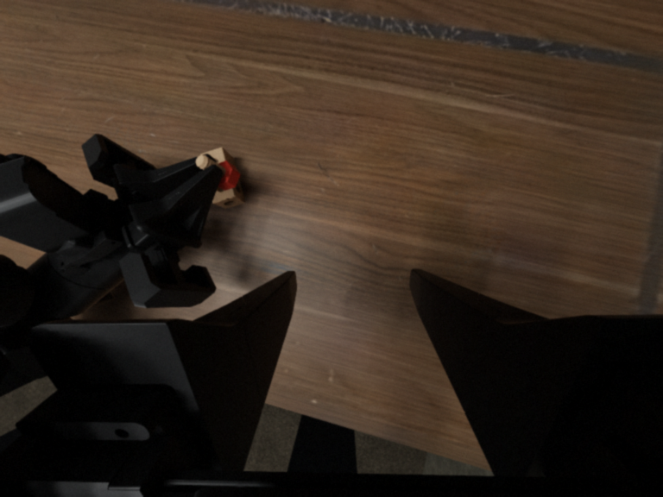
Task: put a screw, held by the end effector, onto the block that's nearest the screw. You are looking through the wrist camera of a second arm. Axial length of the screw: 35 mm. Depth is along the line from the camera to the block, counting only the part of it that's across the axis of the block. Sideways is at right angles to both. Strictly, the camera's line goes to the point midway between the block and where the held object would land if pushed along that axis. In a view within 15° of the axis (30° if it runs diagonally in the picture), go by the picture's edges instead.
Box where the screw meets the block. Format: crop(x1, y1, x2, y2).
crop(180, 140, 310, 270)
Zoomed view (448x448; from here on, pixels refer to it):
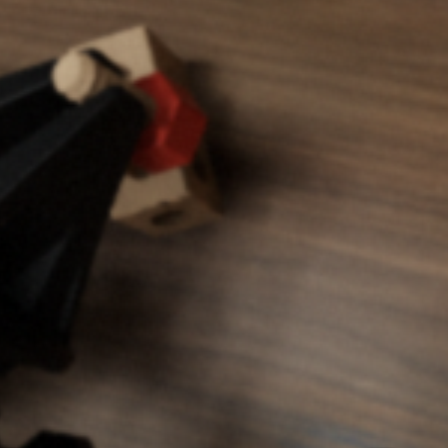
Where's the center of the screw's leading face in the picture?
(172, 133)
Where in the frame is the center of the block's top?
(127, 120)
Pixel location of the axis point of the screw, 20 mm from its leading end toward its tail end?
(117, 100)
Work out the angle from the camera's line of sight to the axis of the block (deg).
36
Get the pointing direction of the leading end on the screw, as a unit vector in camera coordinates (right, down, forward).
[0.33, 0.16, 0.93]
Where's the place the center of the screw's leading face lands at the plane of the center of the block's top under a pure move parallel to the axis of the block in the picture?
(196, 151)
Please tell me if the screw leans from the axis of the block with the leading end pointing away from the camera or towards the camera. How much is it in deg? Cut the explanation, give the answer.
17 degrees towards
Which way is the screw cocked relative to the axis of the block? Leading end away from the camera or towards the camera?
towards
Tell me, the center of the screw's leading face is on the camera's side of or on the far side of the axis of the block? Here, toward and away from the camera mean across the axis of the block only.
camera's side
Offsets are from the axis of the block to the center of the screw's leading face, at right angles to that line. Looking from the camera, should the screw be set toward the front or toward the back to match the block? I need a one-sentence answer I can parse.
It should be set toward the back.
